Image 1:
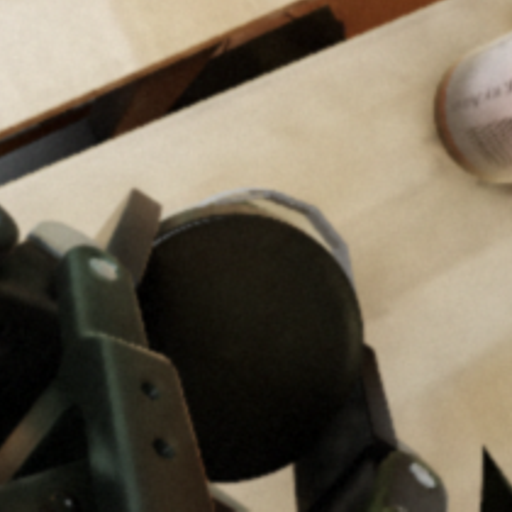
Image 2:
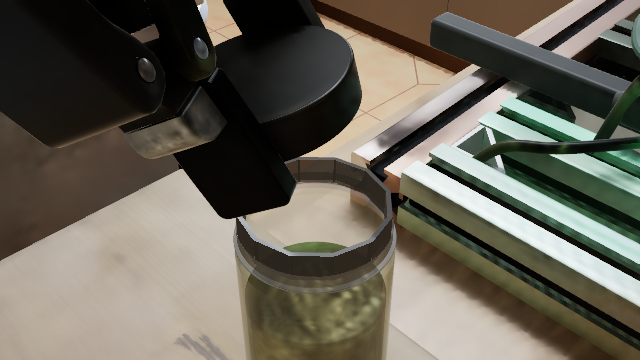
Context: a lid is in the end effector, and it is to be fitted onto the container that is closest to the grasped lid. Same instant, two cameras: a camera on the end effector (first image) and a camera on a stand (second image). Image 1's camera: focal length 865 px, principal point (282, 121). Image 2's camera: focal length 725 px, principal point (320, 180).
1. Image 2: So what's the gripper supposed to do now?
Swing the lid's rear end 12 degrees to the right, pivoting on its leading end. Move the lid 11.1 mm to the right and 11.8 mm toward the viewer. Then slide it straight on.
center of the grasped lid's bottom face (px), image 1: (223, 330)
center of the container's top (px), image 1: (264, 288)
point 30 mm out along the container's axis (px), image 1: (302, 292)
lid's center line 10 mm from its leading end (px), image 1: (230, 346)
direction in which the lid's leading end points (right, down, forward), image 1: [-0.21, -0.05, 0.98]
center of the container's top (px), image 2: (314, 202)
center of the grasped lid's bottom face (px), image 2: (271, 110)
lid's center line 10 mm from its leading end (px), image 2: (261, 79)
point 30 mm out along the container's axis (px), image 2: (313, 112)
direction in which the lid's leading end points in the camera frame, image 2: [0.21, 0.76, 0.61]
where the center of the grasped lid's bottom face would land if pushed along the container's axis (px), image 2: (274, 178)
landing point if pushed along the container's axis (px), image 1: (202, 322)
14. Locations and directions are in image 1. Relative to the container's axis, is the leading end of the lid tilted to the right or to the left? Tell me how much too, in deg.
3 degrees right
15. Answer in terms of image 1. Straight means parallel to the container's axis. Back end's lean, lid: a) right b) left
b
